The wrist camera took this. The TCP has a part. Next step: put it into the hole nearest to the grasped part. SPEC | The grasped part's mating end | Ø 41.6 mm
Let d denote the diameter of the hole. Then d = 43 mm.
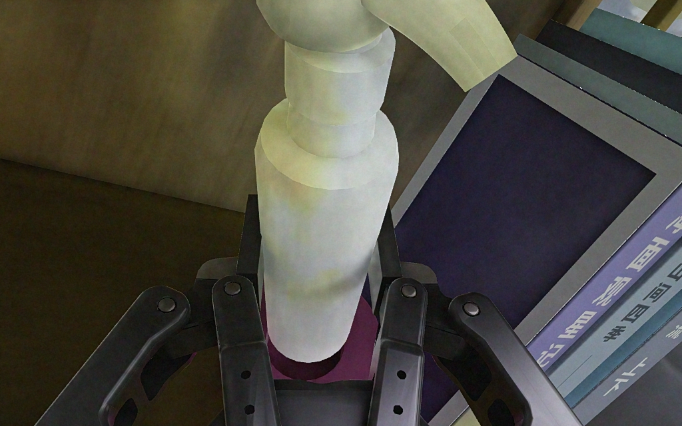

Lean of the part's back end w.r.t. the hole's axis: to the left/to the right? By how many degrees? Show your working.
Leading end at [309, 321]
50 mm back along its center line: [315, 274]
If it were straight, that would be at [317, 276]
The difference has a component of 2.1 px to the left
At about 2.43 px/mm, that's 2.1 / 2.43 = 0.9 mm
Its back end leans asin(0.9 / 50) = 1° that way, so its leading end points to the right
=> Left, 1°

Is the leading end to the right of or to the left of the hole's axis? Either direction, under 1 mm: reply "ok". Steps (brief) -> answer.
Leading end at [309, 321], hole at [305, 340]
Gap along the axis ≈ 25.1 mm
Pushed straight in, it lands at [306, 339]
Its miss has a component of 0.5 px to the right
Scale that way ≈ 1.85 px/mm
Offset = 0.5 / 1.85 = 0.3 mm
=> ok

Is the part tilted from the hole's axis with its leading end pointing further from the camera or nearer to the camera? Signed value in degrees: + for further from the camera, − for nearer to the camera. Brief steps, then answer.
Leading end at [309, 321]
50 mm back along its center line: [315, 274]
If it were straight, that would be at [317, 276]
The difference has a component of 1.3 px further from the camera
At about 2.18 px/mm, that's 1.3 / 2.18 = 0.6 mm
Its back end leans asin(0.6 / 50) = 1° that way, so its leading end points nearer to the camera
=> -1

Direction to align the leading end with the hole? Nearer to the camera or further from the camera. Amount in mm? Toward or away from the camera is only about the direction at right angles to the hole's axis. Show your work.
Leading end at [309, 321], hole at [305, 340]
Gap along the axis ≈ 25.1 mm
Pushed straight in, it lands at [306, 339]
Its miss has a component of 1.5 px further from the camera
Scale that way ≈ 1.8 px/mm
Offset = 1.5 / 1.8 = 0.8 mm
=> Nearer, 0.8 mm

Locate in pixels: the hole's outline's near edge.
[298, 381]

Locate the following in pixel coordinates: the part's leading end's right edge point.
[350, 328]

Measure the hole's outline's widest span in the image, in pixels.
80 px

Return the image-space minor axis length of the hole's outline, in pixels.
76 px

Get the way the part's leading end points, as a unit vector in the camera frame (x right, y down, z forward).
[-0.10, 0.58, 0.81]

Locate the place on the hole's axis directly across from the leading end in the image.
[308, 323]
